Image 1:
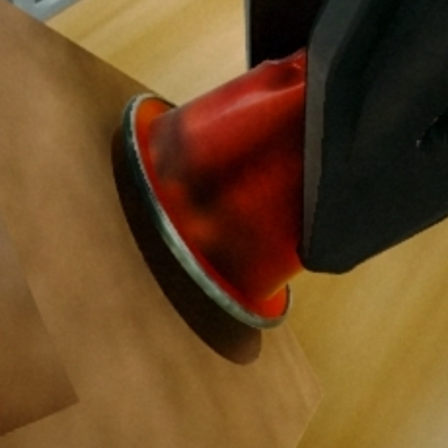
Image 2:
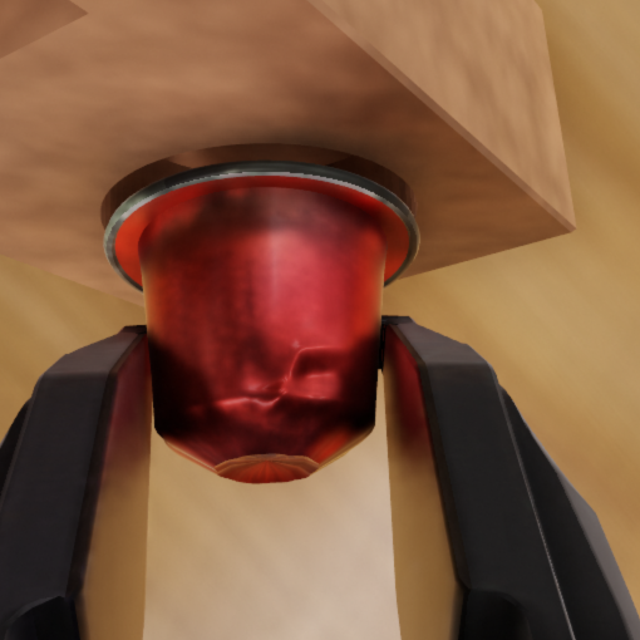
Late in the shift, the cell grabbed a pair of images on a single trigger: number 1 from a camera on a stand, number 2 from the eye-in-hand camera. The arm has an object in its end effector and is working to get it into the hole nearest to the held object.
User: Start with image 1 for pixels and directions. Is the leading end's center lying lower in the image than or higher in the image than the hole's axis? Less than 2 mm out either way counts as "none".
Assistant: higher
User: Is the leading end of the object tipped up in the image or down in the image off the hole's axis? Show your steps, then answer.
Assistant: Leading end at (207, 210)
10 mm back along its center line: (267, 173)
If it were straight, that would be at (270, 176)
The difference has a component of 4.8 px up in the image
At about 7.42 px/mm, that's 4.8 / 7.42 = 0.6 mm
Its tail end leans asin(0.6 / 10) = 3° that way, so its leading end points down in the image
Answer: down
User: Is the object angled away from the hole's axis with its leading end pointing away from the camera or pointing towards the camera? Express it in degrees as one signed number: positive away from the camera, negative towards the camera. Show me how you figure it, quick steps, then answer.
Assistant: Leading end at (207, 210)
10 mm back along its center line: (267, 173)
If it were straight, that would be at (270, 176)
The difference has a component of 0.8 px towards the camera
At about 1.09 px/mm, that's 0.8 / 1.09 = 0.7 mm
Its tail end leans asin(0.7 / 10) = 4° that way, so its leading end points away from the camera
Answer: 4
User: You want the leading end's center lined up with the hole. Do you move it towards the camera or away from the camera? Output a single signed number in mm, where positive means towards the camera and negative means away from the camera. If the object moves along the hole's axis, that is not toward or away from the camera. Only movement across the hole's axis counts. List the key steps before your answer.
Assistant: Image 1: leading end at (207, 210), hole at (193, 239)
Image 2: leading end at (263, 242), hole at (260, 219)
Let g be the gap along the axis, d the offset away from image 1's camera, and s the offset downward in image 1
s ≈ -2.6 mm
In image 1 it looks 3.7 mm out along the axis: 0.95 g + 0.31 d = 3.7
In image 2 it looks 0.3 mm across the axis (right is positive): 0.72 d - 0.69 s = 0.3
Solving: g = 4.6 mm, d = -2.1 mm
Answer: -2.1
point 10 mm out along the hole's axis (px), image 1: (252, 207)
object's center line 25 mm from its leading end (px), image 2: (267, 446)
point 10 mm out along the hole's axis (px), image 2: (262, 295)
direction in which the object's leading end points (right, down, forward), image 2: [-0.05, -0.88, 0.47]
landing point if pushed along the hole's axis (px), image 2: (262, 208)
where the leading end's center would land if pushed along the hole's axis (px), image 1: (180, 225)
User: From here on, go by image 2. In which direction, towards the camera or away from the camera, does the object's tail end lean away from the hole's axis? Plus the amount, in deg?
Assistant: towards, 6°
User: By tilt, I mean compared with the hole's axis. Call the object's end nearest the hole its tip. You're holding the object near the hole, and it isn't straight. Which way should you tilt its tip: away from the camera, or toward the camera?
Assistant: toward
